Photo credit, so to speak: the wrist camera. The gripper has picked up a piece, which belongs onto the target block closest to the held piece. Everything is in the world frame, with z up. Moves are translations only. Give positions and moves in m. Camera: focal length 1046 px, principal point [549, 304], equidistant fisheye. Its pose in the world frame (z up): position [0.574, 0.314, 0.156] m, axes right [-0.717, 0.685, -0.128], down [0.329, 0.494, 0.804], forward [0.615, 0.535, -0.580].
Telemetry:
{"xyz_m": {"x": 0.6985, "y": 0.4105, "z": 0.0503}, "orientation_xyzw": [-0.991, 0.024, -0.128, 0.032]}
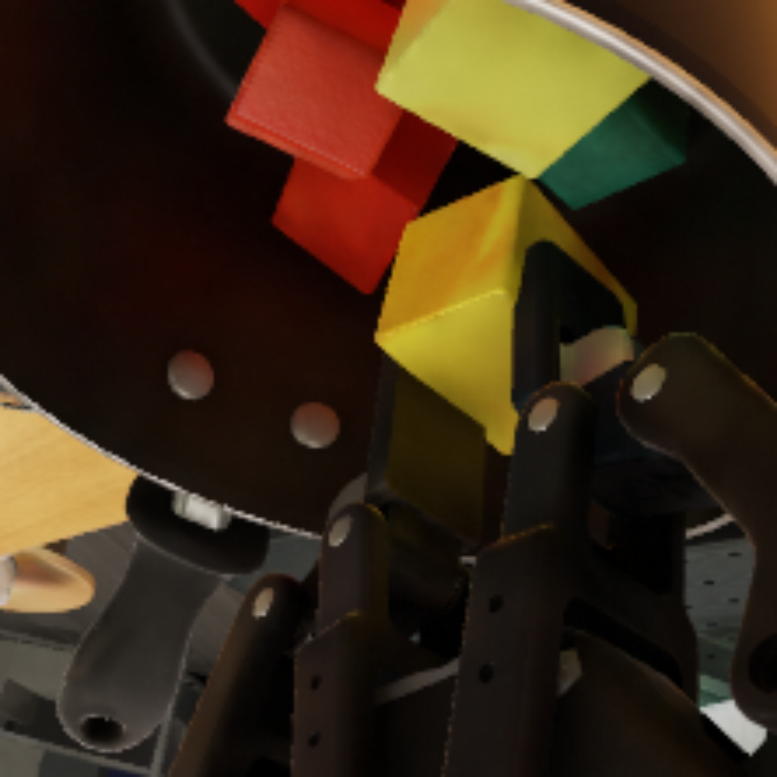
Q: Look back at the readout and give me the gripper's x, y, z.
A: {"x": 0.6985, "y": 0.4105, "z": 0.0503}
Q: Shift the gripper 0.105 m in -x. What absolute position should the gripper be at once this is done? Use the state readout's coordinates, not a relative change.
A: {"x": 0.5935, "y": 0.4105, "z": 0.0503}
